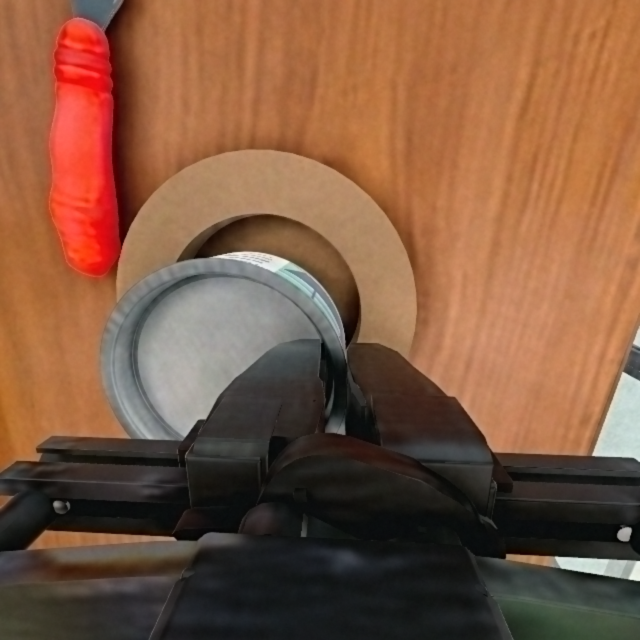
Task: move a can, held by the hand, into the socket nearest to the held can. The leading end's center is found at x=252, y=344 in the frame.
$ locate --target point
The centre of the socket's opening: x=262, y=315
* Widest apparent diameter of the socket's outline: 198 px
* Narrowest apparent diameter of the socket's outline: 185 px
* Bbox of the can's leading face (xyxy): [162, 251, 344, 425]
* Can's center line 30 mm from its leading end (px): x=224, y=383
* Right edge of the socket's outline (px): x=361, y=317
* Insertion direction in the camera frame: [0.07, -0.28, 0.96]
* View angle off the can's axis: 25°
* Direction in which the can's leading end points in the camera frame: [0.07, -0.28, 0.96]
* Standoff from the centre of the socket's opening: 0.0019 m
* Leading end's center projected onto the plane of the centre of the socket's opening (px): x=254, y=342
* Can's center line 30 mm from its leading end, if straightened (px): x=224, y=383

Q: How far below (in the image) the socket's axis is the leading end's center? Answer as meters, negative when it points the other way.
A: 0.0101
